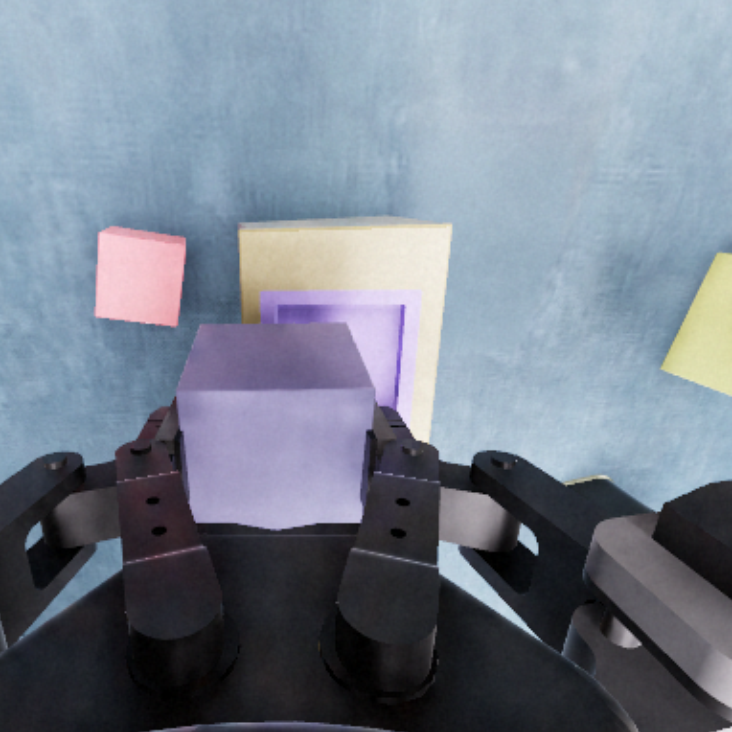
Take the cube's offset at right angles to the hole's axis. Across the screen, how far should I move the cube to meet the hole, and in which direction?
22 mm to the right
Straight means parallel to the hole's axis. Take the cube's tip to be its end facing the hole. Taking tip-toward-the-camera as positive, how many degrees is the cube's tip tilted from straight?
6 degrees
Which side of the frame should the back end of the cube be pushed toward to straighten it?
Left
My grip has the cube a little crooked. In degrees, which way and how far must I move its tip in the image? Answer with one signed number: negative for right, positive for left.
-8°
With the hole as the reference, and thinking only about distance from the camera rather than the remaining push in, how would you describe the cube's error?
Further from the camera than the target
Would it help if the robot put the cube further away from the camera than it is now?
No
